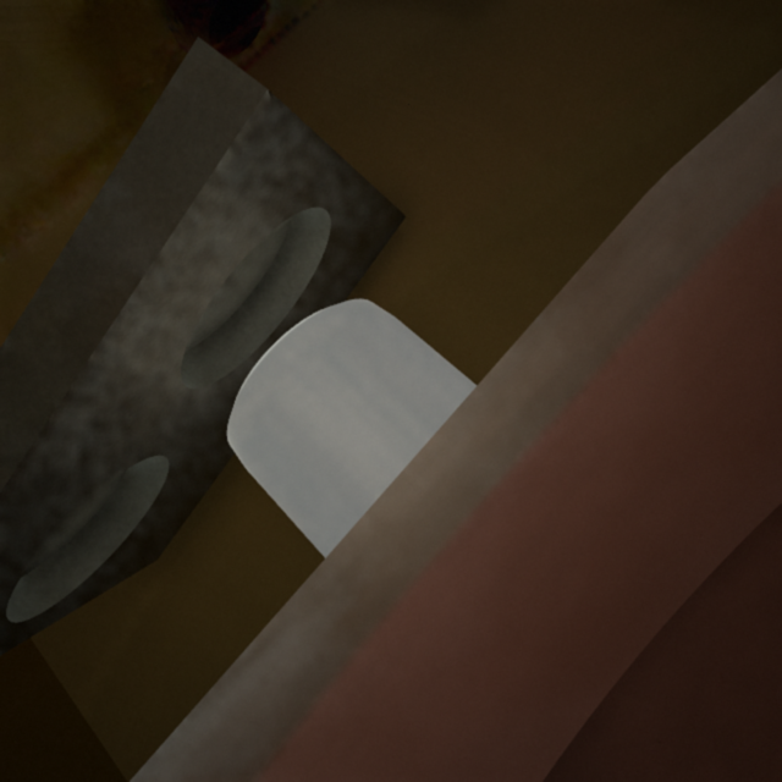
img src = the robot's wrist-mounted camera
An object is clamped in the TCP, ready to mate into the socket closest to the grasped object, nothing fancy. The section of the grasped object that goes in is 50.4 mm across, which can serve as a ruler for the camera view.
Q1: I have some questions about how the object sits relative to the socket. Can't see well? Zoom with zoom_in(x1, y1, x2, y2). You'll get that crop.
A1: zoom_in(40, 150, 510, 620)
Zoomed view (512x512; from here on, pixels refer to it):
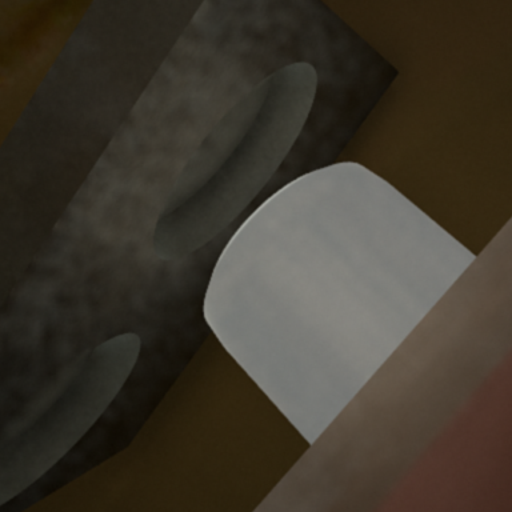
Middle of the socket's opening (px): (239, 164)
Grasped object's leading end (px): (282, 240)
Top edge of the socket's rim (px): (315, 70)
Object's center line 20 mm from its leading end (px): (343, 299)
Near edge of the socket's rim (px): (207, 135)
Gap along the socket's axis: 15.3 mm
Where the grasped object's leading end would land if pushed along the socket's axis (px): (229, 198)
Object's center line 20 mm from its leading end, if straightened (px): (352, 295)
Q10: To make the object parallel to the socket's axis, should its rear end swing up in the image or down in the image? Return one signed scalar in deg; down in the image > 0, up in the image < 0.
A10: -5
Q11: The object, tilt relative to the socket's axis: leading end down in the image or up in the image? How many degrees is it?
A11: 5 degrees up
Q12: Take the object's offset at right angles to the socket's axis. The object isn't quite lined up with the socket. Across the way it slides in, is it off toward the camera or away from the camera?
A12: away
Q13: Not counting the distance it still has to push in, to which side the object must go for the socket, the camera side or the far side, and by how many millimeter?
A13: To the camera side, 9.8 mm.
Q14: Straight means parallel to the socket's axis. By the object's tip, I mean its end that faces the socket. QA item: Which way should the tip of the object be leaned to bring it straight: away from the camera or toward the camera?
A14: The tip should be leaned 12° toward the camera.
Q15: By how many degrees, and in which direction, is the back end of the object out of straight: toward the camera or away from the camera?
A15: 12°, toward the camera
